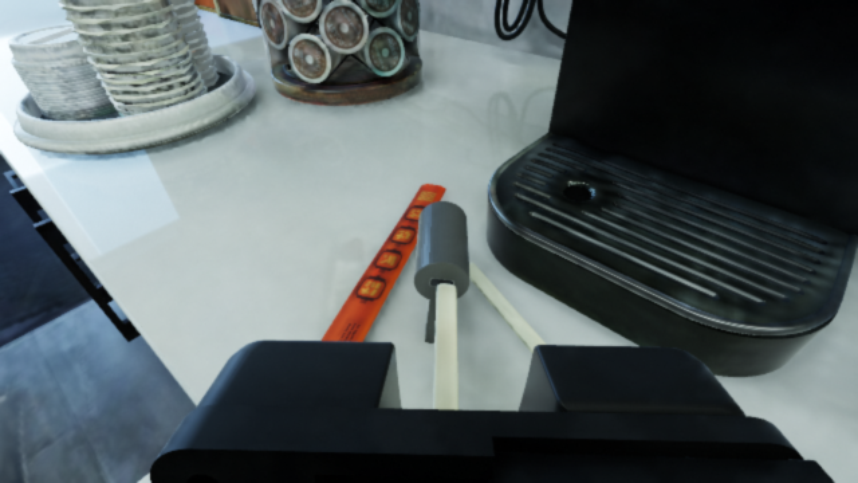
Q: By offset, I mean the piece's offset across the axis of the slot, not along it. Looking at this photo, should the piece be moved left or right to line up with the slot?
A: It should be moved left.

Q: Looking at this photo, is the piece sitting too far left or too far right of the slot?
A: It's sitting too far right.

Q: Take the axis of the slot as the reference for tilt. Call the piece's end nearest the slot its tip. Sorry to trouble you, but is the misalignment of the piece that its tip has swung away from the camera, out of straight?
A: No

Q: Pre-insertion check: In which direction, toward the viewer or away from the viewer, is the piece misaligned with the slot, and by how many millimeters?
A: Toward the viewer, 2 mm

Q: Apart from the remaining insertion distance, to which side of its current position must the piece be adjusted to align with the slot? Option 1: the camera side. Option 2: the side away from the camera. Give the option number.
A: 2
